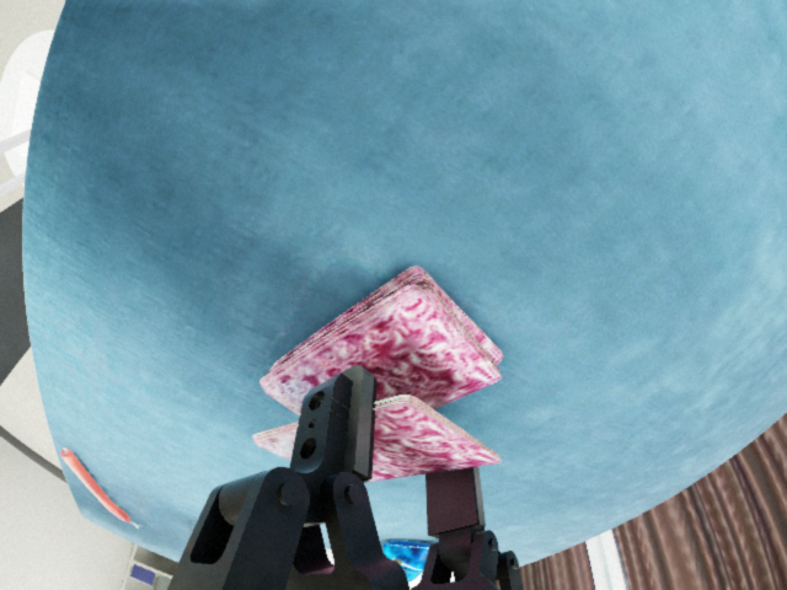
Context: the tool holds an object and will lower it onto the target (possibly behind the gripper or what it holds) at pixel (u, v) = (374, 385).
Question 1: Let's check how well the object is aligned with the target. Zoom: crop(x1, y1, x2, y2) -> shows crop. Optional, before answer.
crop(210, 160, 640, 590)
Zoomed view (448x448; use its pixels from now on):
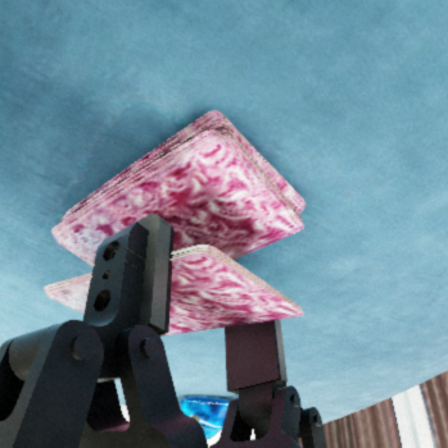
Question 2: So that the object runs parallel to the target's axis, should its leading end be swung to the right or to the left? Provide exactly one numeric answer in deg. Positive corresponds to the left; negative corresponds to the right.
+6
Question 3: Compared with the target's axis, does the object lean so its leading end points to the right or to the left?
Right
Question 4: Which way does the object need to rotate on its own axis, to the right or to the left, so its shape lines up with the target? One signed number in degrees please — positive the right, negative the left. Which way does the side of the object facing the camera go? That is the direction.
+1
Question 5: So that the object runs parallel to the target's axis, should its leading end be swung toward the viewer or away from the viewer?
Away
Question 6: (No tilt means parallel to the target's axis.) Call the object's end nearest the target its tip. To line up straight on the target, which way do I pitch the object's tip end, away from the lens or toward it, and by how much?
Away from the lens, 11°
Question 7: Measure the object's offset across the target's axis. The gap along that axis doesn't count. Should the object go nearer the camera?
Yes
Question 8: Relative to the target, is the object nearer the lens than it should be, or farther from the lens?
Farther
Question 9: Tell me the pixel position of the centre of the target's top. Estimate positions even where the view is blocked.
(171, 235)
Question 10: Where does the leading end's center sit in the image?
(167, 299)
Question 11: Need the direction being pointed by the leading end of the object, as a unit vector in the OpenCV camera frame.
[0.13, -0.72, 0.69]
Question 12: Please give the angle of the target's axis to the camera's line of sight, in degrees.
49°
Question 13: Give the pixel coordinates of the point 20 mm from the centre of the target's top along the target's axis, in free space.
(168, 276)
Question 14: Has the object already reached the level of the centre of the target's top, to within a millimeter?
No
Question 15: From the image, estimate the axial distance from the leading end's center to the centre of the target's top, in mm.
25.2 mm
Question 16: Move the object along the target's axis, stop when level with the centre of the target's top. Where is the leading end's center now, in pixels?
(170, 248)
